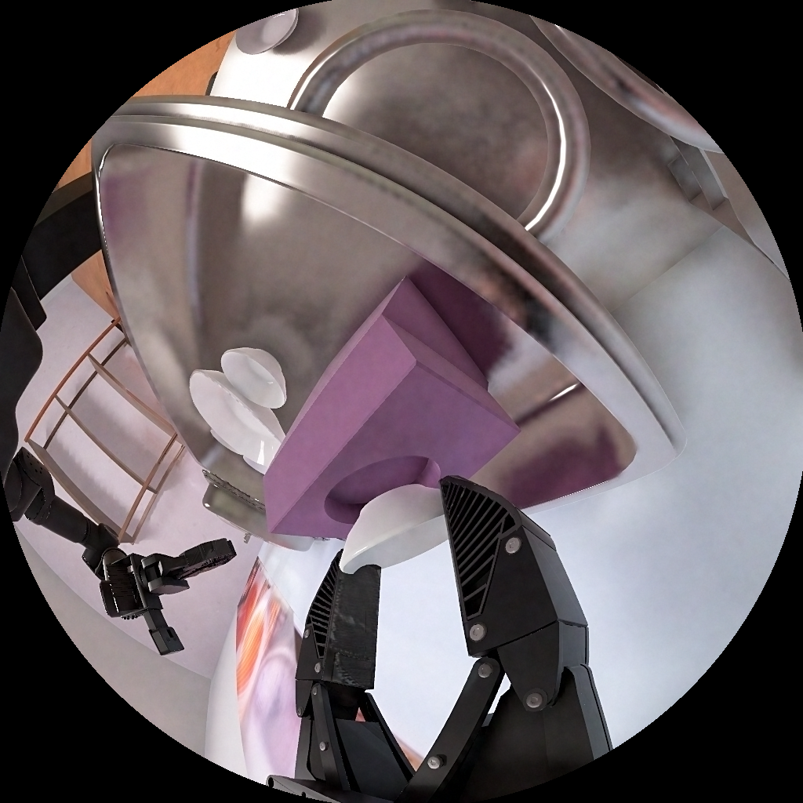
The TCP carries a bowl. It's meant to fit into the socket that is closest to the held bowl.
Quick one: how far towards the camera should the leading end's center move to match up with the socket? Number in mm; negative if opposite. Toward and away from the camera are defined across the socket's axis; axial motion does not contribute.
-0.7

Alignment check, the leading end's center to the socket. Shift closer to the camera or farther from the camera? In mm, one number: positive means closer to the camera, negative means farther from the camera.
-0.7

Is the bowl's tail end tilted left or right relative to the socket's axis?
Right

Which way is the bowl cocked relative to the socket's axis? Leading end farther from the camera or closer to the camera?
Closer

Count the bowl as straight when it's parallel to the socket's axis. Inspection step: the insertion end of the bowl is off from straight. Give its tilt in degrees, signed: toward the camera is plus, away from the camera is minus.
5°

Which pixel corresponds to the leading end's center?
(393, 503)

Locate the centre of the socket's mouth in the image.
(384, 495)

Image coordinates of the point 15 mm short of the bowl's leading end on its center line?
(405, 529)

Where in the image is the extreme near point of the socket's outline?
(371, 463)

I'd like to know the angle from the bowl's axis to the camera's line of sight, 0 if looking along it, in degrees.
70

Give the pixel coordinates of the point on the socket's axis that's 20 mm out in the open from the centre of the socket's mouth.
(398, 528)

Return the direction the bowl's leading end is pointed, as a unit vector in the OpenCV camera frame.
[-0.40, -0.68, 0.61]

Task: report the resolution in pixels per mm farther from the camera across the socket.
0.9

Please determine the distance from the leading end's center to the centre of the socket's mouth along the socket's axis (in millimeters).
6.7

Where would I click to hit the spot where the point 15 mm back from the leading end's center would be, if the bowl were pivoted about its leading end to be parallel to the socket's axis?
(404, 529)

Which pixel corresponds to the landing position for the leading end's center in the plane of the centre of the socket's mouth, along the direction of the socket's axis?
(389, 492)

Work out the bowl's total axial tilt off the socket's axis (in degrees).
5
